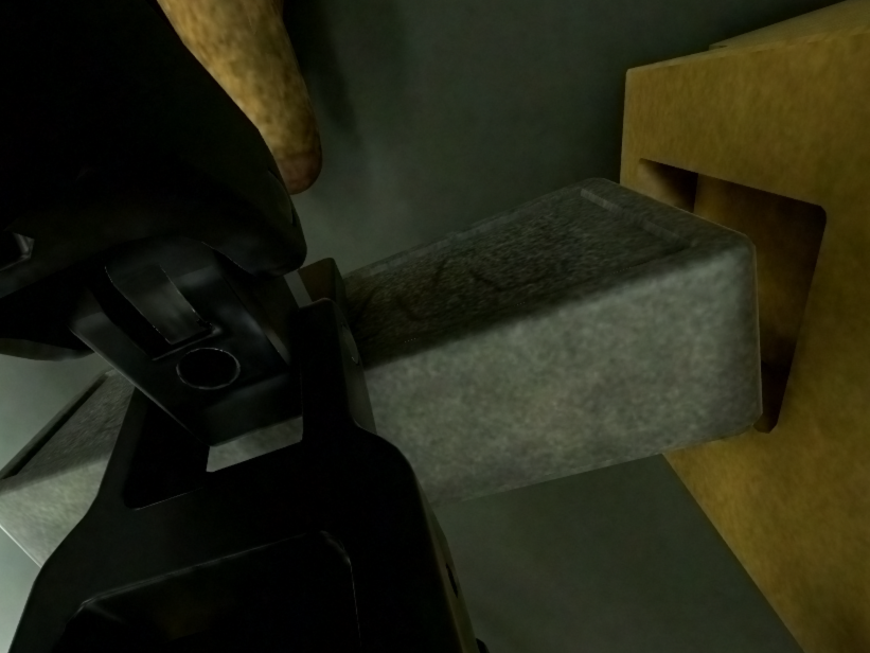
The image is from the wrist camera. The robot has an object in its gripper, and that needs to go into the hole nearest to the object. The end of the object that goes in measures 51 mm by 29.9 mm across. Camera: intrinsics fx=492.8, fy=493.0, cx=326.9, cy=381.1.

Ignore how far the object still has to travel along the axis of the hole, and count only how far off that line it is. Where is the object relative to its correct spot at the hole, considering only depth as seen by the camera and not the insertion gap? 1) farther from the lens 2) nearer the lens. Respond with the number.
2
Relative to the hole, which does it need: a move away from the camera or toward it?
away
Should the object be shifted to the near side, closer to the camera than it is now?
No
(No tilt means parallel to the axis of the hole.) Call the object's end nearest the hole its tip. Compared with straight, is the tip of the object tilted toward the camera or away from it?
The tip is tilted 2° toward the camera.
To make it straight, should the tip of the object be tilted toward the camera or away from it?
The tip should be tilted 2° away from the camera.
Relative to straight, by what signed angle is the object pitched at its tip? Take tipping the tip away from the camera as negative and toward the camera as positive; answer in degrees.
+2°
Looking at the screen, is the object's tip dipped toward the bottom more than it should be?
No
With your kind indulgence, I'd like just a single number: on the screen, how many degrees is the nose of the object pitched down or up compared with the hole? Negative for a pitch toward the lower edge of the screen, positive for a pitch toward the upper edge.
+12°
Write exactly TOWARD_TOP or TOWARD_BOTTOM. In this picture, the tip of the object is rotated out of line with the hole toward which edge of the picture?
TOWARD_TOP
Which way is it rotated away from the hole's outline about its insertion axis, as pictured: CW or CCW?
CW
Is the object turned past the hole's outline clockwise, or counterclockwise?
clockwise
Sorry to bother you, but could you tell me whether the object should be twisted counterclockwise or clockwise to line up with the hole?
Counterclockwise
